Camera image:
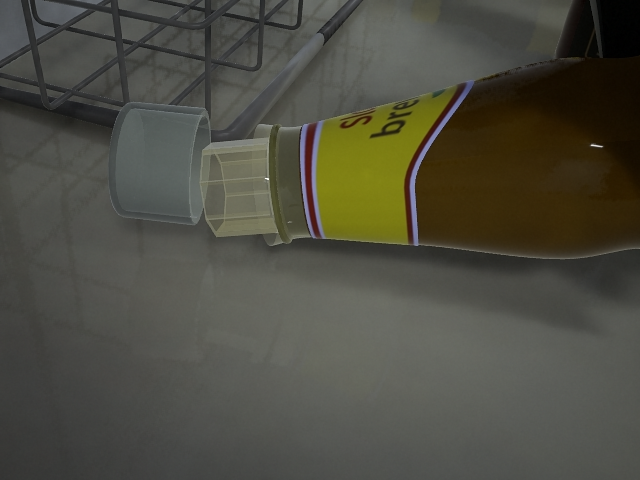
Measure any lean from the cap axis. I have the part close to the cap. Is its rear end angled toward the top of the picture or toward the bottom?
Top

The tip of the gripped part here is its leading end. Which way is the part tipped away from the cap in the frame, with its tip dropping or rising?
dropping

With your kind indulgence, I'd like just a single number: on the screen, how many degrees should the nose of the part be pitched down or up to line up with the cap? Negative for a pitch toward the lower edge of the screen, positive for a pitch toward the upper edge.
+10.5°

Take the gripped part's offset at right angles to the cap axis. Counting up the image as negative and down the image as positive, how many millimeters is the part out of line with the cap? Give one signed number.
+6 mm

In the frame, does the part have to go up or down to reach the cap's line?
It has to go up in the frame.

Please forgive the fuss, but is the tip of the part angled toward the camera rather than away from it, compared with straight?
No

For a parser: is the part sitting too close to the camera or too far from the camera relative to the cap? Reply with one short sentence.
It is too far from the camera.

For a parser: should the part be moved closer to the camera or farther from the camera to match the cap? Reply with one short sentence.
It should be moved closer to the camera.
